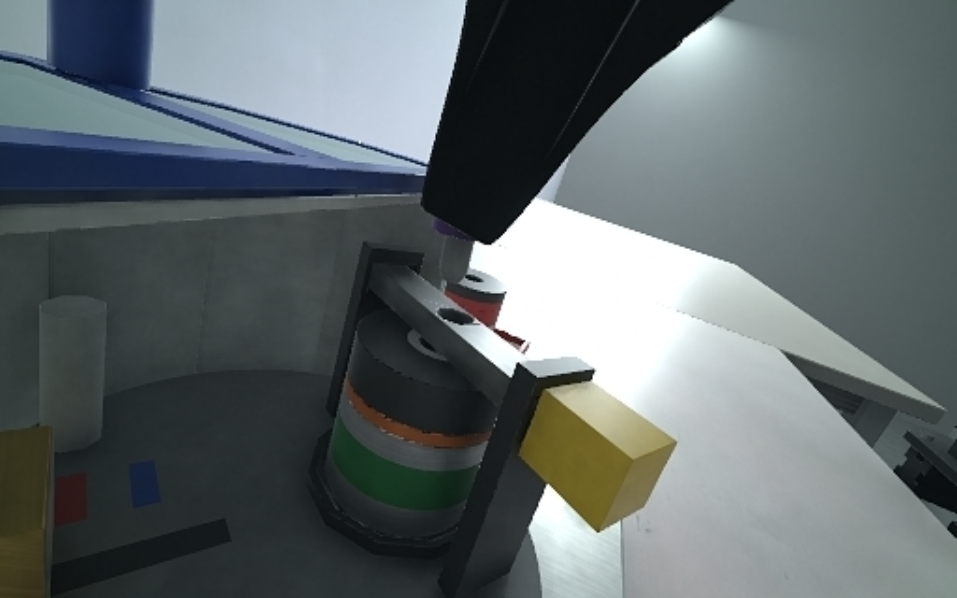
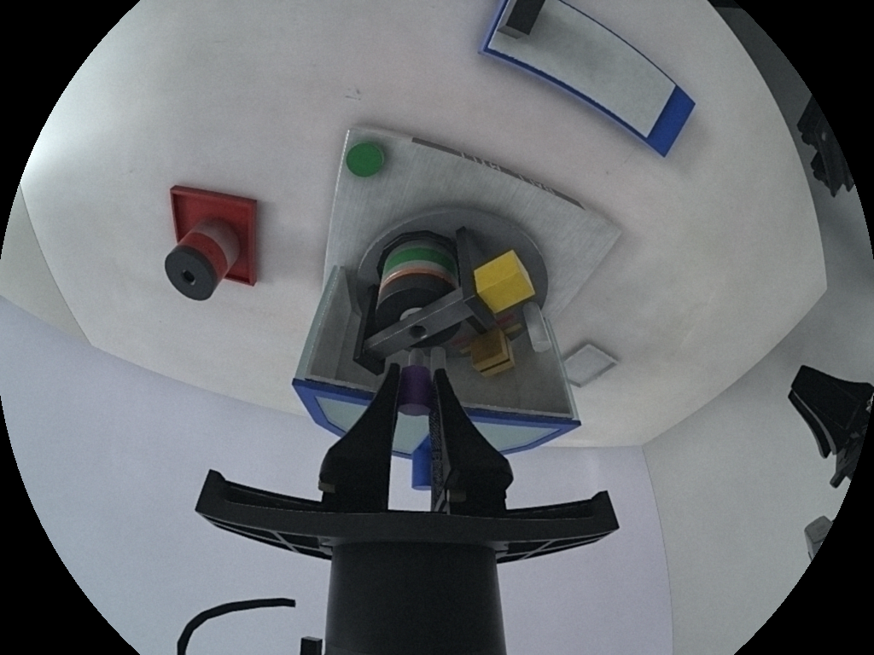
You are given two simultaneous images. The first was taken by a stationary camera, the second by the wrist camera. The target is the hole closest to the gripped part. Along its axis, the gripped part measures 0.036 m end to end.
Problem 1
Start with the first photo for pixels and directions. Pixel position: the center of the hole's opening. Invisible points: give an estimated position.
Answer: (455, 316)

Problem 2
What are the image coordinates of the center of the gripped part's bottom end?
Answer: (450, 280)

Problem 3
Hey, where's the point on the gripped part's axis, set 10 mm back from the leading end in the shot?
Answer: (458, 247)

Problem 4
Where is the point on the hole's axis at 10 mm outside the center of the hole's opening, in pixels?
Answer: (464, 285)

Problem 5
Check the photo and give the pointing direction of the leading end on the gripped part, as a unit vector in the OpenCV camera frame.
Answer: [-0.22, 0.93, 0.30]

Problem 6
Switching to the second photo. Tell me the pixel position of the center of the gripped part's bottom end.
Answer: (417, 351)

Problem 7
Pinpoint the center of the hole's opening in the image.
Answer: (418, 332)

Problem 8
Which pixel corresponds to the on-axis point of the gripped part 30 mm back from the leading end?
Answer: (414, 399)

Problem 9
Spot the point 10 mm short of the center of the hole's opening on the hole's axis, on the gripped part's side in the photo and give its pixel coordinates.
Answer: (417, 345)

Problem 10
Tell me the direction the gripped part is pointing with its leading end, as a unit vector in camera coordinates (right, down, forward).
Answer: [0.01, -0.78, 0.62]

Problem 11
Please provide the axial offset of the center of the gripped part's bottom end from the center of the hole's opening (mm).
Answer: 10.3 mm

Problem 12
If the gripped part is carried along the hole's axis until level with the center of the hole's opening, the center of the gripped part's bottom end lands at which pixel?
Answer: (417, 337)

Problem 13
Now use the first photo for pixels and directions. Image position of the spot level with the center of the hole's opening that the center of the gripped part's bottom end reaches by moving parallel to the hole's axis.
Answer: (441, 311)

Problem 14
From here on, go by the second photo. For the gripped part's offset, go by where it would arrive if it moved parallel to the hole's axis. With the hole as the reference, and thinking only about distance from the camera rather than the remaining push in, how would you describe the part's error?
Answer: Further from the camera than the target

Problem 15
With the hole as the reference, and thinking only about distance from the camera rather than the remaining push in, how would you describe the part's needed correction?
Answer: Closer to the camera

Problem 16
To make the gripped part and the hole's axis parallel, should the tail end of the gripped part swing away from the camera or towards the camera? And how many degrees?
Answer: Towards, 4°

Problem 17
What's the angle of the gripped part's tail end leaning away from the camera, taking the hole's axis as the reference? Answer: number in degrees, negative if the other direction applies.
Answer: 4

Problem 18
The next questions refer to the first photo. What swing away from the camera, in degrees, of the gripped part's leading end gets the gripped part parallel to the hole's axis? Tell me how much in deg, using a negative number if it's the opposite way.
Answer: 1
